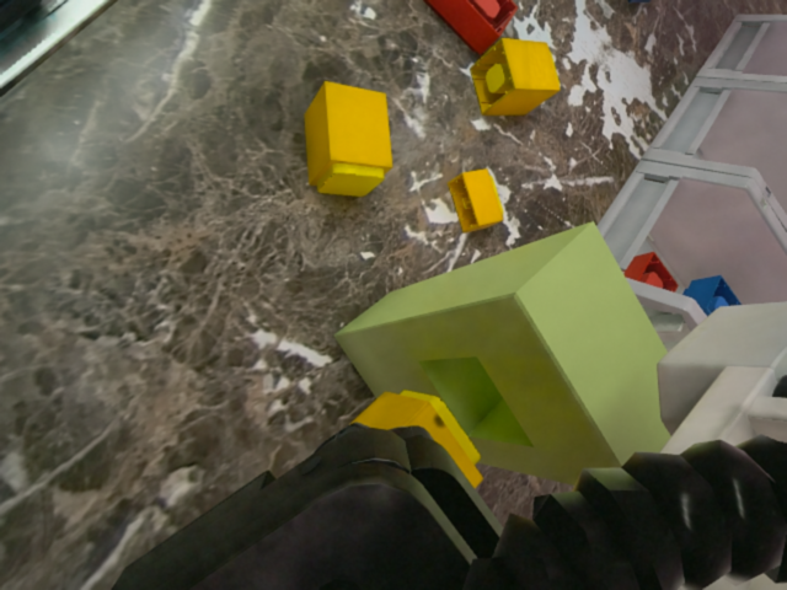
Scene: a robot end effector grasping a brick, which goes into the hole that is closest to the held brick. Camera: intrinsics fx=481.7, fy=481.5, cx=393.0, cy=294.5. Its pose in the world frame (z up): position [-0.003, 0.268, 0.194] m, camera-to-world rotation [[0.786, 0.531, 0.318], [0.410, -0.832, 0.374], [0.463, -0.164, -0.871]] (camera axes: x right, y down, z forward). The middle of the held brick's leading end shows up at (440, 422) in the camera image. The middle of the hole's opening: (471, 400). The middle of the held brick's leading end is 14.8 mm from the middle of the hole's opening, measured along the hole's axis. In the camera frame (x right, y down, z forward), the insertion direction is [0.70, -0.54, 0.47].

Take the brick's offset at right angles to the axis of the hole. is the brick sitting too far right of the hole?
no
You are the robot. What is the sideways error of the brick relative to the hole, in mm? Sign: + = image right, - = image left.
-2.3 mm
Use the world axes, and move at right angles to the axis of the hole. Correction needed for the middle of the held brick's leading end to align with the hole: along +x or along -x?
+x
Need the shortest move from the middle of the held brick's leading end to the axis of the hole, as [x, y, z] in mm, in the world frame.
[2.4, -1.1, -0.2]
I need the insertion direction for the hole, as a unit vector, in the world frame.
[0.42, 0.91, 0.00]
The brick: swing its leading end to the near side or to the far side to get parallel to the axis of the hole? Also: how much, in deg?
far side, 5°
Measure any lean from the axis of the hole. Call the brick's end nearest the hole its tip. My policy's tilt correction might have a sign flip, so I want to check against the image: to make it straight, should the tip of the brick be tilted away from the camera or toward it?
The tip should be tilted away from the camera.
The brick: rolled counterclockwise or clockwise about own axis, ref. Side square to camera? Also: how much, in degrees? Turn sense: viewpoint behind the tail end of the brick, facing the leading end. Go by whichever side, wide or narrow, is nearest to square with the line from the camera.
clockwise, 28°
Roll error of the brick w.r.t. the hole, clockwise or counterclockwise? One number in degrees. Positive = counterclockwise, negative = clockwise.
-2
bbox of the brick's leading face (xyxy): [401, 388, 484, 460]
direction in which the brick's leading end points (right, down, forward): [0.71, -0.58, 0.40]
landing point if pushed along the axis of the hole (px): (467, 394)
